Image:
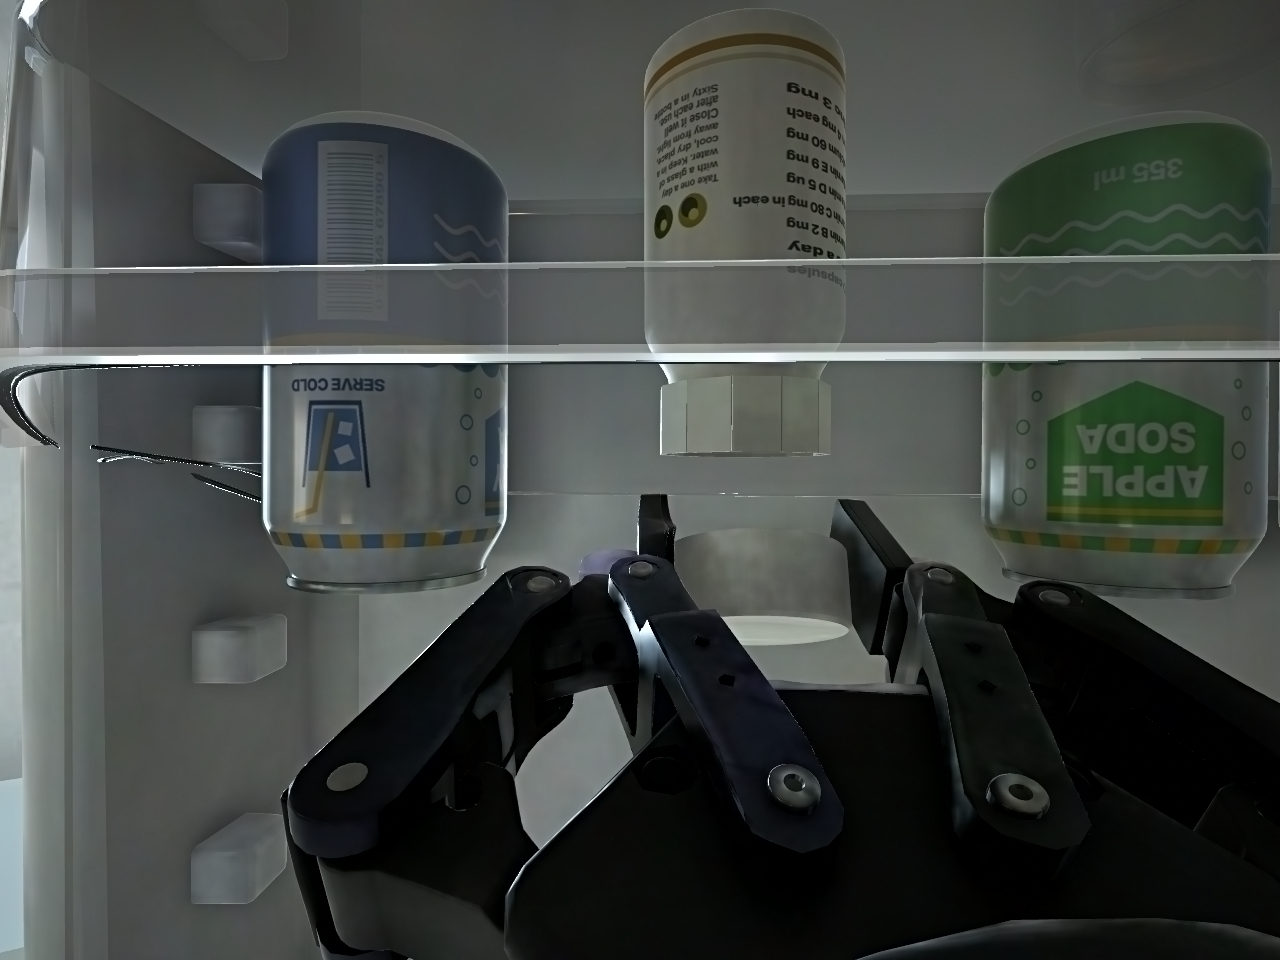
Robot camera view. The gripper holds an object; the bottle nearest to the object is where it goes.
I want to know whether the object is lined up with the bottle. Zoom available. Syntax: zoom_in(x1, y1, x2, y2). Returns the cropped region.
zoom_in(540, 390, 860, 710)
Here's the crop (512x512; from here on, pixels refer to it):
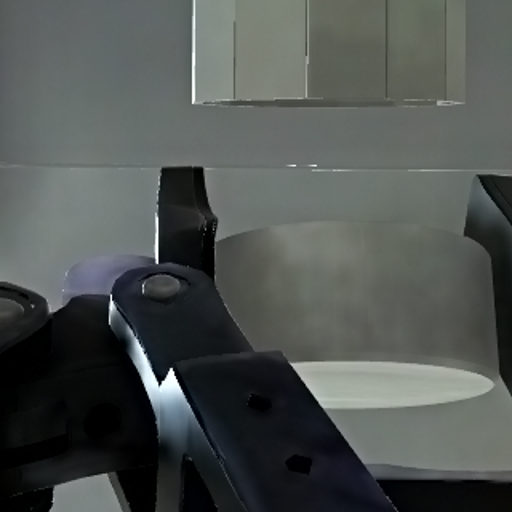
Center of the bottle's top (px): (324, 104)
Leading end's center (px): (338, 264)
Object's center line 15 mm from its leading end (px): (342, 363)
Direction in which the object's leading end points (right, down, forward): [0.03, -0.93, 0.37]
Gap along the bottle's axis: 24.0 mm
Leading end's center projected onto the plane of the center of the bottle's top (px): (340, 106)
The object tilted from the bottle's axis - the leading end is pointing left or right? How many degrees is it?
Left, 2.5 deg
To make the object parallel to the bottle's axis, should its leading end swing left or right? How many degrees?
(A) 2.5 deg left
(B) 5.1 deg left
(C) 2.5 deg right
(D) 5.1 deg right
C
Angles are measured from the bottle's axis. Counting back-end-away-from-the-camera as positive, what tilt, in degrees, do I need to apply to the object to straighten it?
22.7 degrees
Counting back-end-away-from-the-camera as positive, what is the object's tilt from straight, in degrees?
-22.7 degrees
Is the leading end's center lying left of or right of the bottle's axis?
Right
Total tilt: 22.9 deg
